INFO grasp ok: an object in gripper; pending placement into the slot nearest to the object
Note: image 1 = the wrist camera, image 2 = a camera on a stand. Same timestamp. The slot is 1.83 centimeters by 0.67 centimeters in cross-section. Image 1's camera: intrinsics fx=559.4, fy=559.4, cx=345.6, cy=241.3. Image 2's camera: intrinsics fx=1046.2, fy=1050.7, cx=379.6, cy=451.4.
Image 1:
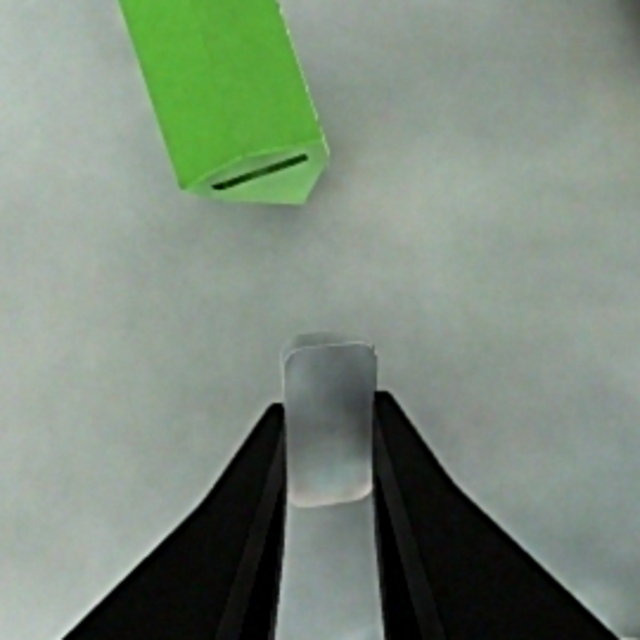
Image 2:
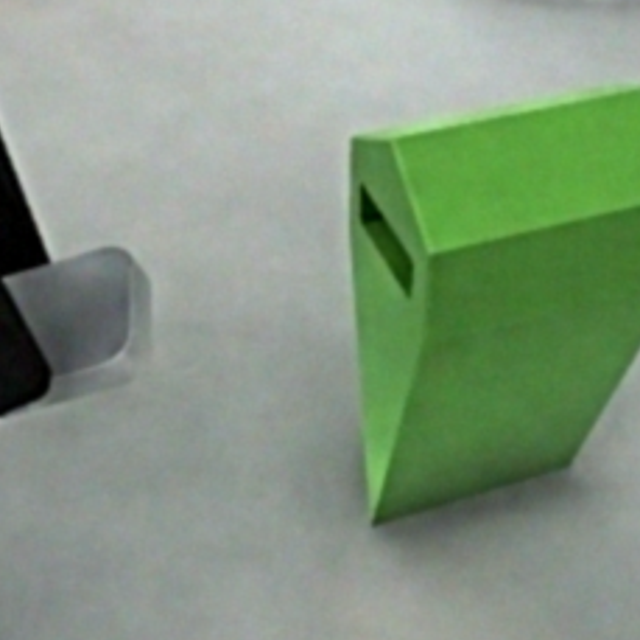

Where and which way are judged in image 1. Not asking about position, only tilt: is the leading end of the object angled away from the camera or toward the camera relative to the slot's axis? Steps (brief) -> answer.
If it were straight, the object would be seen about 96° from end-on
It's seen about 119° from end-on
Its tail end leans 119 - 96 = 23° away from the camera, so its leading end points toward the camera
Final answer: Toward

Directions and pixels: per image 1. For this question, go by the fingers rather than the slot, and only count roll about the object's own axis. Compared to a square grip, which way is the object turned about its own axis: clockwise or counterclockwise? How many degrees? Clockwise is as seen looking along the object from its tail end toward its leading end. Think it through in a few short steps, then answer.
Across its leading end, its midline runs from [285, 341] to [370, 333]
Square in the fingers, that would run from [285, 337] to [371, 337]
So it's rolled about 10° clockwise
Final answer: Clockwise, 10°

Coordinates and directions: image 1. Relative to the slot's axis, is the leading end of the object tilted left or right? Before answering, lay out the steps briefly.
Leading end at [328, 337]
30 mm back along its center line: [329, 470]
If it were straight, that would be at [381, 494]
The difference has a component of 43.4 px left
At about 5.26 px/mm, that's 43.4 / 5.26 = 8.3 mm
Its tail end leans asin(8.3 / 30) = 16° that way, so its leading end points right
Final answer: Right

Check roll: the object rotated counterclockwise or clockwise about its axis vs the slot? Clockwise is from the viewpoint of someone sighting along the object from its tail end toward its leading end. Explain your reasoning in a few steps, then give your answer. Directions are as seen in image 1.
Across its leading end, its midline runs from [285, 341] to [370, 333]
Matched to the slot, that would run from [285, 337] to [371, 337]
So it's rolled about 10° clockwise
Final answer: Clockwise

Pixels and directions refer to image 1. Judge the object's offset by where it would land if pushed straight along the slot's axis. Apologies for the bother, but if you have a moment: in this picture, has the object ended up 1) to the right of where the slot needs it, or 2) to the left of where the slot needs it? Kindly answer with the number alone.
1

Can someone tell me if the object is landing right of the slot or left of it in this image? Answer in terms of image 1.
It's landing right of it.
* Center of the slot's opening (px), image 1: [260, 172]
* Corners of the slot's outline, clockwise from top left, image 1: [209, 186], [305, 153], [309, 159], [219, 190]
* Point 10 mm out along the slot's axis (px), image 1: [277, 223]
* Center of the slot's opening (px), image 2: [385, 240]
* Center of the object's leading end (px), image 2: [143, 307]
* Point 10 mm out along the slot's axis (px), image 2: [313, 256]
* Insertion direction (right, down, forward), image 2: [0.93, -0.26, 0.27]
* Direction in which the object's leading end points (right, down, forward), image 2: [0.95, -0.23, -0.22]
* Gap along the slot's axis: 33.0 mm
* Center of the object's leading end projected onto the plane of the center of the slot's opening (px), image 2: [391, 249]
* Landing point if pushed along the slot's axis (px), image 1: [272, 168]
